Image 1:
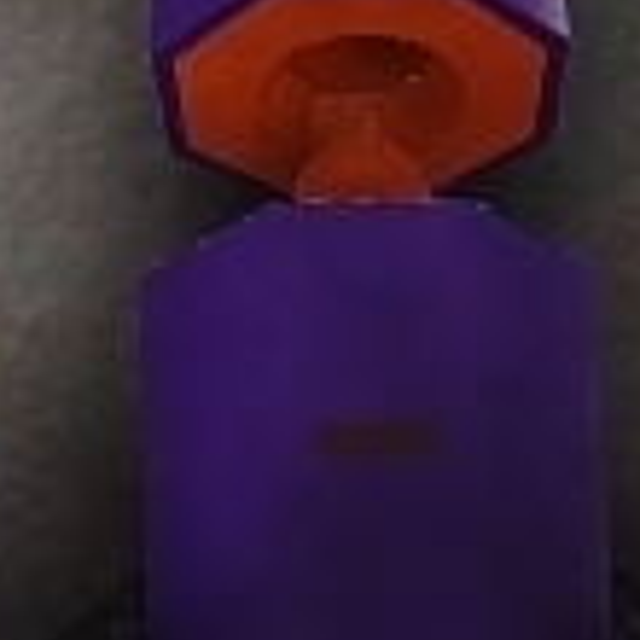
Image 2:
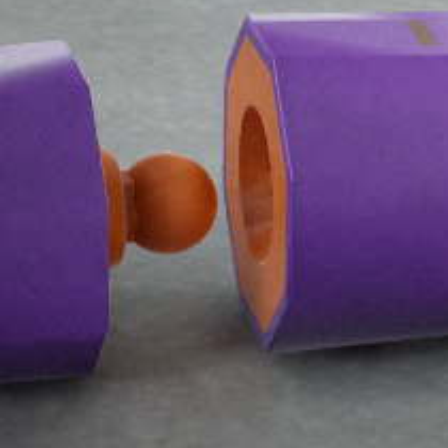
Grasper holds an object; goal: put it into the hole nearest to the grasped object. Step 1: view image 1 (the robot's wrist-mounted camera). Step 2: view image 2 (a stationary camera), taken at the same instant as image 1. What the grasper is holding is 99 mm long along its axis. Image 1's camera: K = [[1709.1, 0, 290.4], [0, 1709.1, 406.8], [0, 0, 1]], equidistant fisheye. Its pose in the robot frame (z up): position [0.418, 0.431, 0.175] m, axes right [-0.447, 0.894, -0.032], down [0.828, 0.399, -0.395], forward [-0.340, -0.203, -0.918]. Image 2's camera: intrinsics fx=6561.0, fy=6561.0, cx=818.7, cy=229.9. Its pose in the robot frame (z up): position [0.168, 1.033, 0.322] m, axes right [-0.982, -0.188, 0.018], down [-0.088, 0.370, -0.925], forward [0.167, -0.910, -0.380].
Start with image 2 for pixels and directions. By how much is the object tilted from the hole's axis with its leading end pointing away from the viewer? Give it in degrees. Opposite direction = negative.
0
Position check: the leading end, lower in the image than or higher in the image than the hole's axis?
Lower
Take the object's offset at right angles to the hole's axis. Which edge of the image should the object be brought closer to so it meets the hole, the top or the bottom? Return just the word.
top
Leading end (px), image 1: (359, 150)
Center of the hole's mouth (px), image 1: (361, 96)
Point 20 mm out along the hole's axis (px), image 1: (370, 308)
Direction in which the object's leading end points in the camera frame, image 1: [-0.02, -0.91, 0.41]
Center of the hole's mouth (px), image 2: (256, 183)
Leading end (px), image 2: (216, 199)
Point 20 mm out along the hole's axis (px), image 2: (73, 197)
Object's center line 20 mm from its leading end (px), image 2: (32, 213)
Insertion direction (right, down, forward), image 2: [0.96, -0.07, 0.28]
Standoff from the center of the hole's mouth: 4.4 mm
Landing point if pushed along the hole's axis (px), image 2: (256, 196)
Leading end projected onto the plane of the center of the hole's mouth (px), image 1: (357, 107)
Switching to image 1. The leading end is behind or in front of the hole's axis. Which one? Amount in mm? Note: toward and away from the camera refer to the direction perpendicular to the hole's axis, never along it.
Behind, 1.6 mm
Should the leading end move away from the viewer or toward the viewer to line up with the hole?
Toward
